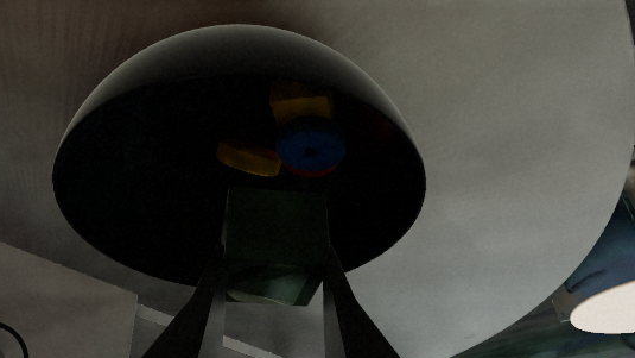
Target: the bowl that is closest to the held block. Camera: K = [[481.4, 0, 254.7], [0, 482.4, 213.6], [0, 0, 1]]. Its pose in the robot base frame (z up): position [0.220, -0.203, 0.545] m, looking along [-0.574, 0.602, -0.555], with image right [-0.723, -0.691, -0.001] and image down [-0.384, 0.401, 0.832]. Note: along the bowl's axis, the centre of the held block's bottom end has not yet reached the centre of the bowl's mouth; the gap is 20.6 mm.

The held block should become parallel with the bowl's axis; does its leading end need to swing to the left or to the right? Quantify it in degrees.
0°
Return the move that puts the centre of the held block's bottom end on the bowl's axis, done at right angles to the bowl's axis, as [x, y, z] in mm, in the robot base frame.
[-11.3, 30.6, 0.0]
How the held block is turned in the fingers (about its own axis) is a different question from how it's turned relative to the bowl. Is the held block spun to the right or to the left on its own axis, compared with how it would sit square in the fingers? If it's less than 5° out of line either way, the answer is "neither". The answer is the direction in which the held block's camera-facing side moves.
Right
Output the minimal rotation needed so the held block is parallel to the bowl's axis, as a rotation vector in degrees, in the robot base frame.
[1, 0, 0]
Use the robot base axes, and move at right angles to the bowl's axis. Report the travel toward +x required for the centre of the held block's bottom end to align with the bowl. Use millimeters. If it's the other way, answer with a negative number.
-11
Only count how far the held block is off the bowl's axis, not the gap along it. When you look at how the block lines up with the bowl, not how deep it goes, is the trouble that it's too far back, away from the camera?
No
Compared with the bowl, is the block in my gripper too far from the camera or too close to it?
It's too close to the camera.
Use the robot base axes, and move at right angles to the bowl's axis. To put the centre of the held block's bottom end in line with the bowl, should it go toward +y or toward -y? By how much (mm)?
31 mm +y
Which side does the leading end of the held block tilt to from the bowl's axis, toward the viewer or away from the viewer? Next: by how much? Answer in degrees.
1° toward
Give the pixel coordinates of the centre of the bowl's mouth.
x=240, y=215
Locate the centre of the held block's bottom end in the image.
x=269, y=216
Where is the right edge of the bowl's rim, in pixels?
x=415, y=215
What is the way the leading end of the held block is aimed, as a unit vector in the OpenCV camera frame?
[0.01, -0.84, 0.54]
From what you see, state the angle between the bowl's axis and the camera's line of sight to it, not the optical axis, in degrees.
56
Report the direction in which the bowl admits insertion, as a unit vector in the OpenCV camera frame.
[0.00, -0.83, 0.56]
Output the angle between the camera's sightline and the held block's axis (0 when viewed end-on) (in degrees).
58
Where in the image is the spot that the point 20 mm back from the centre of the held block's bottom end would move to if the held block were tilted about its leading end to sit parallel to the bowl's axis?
x=270, y=260
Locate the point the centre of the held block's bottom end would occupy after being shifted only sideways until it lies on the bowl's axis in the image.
x=239, y=252
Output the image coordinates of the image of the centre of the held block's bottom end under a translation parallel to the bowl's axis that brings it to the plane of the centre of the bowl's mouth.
x=269, y=176
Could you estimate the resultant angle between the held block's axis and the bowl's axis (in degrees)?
1
